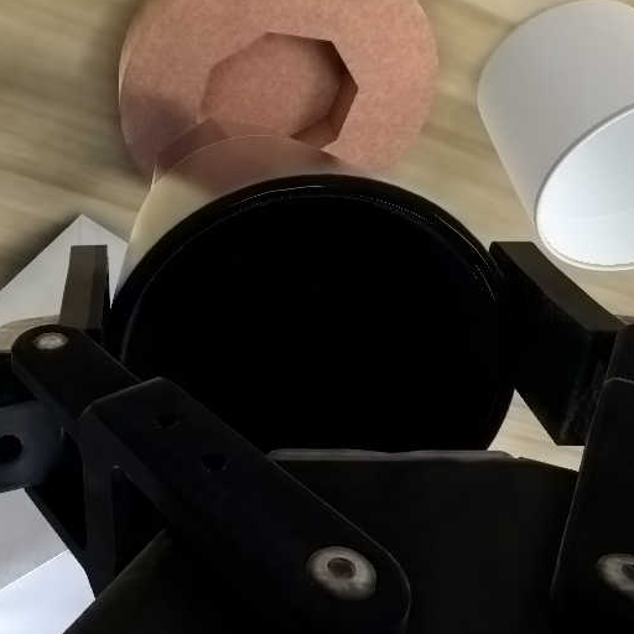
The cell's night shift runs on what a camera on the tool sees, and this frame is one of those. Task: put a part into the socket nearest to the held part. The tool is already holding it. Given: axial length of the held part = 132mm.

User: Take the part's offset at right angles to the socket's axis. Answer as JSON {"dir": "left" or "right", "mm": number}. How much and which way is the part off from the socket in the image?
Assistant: {"dir": "left", "mm": 24.9}

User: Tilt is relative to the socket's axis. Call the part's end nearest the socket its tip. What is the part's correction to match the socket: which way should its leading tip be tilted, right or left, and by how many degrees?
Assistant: Right, 6 degrees

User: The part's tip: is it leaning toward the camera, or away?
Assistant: away

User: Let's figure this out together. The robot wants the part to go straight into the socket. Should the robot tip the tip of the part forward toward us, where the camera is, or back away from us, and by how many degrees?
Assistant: Forward toward us, 22 degrees.
